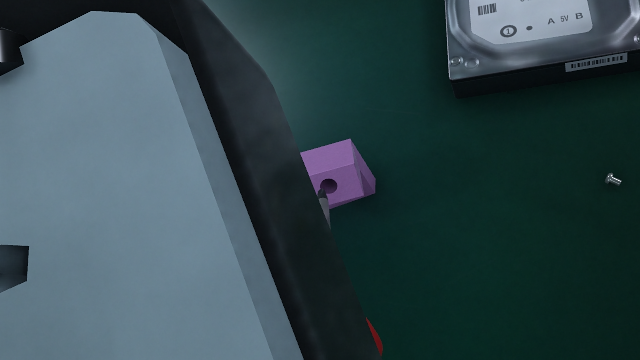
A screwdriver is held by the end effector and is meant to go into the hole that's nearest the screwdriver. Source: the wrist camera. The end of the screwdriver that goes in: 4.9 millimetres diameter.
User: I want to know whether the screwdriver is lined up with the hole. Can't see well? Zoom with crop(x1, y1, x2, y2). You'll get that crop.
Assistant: crop(290, 120, 400, 230)
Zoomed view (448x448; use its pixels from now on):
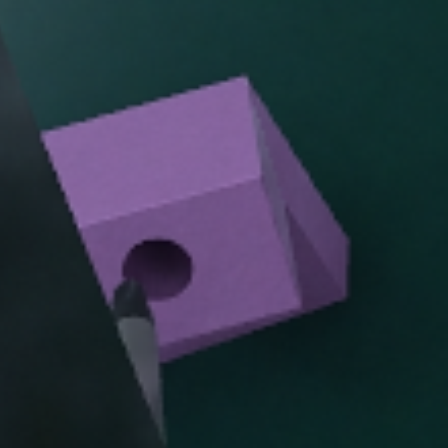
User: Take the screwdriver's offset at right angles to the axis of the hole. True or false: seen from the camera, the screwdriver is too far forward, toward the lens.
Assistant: True
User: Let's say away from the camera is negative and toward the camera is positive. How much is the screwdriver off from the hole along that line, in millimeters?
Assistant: +10.4 mm
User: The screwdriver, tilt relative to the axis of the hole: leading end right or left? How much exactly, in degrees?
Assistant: 0 degrees
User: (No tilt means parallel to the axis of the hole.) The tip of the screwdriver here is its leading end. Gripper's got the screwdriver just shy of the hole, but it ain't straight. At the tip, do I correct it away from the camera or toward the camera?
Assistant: Toward
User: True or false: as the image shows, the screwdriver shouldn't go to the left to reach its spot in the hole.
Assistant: True
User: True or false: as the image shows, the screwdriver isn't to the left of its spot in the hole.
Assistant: False
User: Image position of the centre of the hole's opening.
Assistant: (157, 269)
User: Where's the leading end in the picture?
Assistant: (130, 284)
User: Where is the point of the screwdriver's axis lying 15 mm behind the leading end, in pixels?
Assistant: (132, 342)
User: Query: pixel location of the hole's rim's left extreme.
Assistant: (121, 272)
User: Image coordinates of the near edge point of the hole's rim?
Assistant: (155, 238)
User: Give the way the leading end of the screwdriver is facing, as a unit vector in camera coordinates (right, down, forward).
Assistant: [-0.01, -0.38, 0.93]
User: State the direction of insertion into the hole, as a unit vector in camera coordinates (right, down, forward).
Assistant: [-0.02, -0.47, 0.88]
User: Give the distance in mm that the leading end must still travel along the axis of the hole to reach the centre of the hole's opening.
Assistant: 21.9 mm
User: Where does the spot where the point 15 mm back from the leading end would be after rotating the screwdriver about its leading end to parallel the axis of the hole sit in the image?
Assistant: (134, 355)
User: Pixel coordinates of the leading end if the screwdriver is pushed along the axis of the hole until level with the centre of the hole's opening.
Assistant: (124, 192)
